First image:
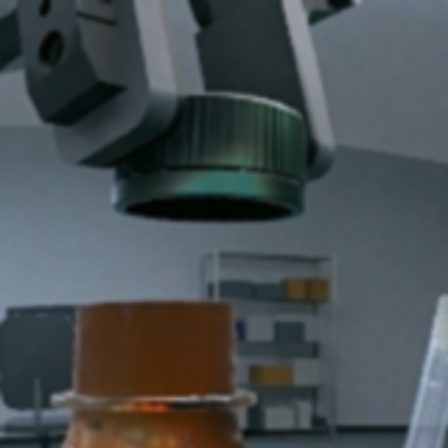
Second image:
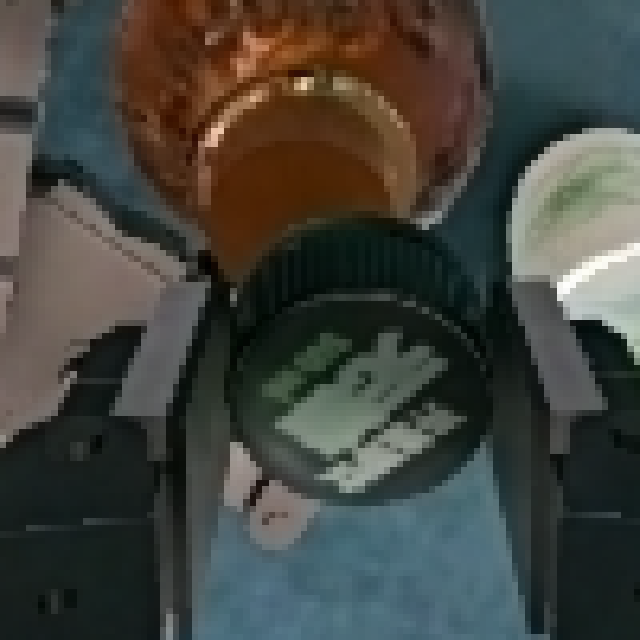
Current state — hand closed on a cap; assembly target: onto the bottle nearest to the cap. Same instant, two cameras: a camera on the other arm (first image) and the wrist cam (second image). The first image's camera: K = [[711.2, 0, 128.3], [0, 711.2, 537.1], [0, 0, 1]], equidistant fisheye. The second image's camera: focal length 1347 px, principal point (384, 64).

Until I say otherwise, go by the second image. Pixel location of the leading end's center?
(358, 321)

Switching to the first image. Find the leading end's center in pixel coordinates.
(208, 210)

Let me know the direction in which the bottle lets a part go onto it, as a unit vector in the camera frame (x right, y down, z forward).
[0.02, 0.96, 0.27]

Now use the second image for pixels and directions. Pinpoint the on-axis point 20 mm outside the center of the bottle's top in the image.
(294, 306)

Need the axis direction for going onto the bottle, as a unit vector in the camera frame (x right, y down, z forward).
[-0.02, -0.36, 0.93]

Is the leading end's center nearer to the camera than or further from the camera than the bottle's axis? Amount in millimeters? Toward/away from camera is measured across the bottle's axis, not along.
Further, 4 mm

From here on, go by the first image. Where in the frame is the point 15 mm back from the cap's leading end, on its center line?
(208, 123)

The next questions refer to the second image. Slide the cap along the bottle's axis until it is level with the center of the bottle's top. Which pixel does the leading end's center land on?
(358, 257)

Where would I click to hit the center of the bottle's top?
(300, 226)

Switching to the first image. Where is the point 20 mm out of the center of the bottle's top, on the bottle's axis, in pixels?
(153, 183)

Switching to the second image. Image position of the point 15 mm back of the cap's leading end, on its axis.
(358, 398)

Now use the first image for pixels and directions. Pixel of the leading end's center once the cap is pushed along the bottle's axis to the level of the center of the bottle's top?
(210, 305)

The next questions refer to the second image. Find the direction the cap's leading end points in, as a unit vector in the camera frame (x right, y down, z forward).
[-0.02, -0.40, 0.92]

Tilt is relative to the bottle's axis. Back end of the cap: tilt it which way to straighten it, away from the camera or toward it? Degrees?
Toward the camera, 2°

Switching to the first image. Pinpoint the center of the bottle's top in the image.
(155, 305)

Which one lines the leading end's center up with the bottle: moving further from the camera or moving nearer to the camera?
Nearer

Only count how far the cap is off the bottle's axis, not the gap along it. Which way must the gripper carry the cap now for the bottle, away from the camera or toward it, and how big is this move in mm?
Toward the camera, 2 mm.

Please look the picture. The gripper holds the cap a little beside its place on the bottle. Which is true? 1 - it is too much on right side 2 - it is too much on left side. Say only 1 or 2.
1

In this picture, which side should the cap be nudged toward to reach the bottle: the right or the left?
It should be nudged toward the left.
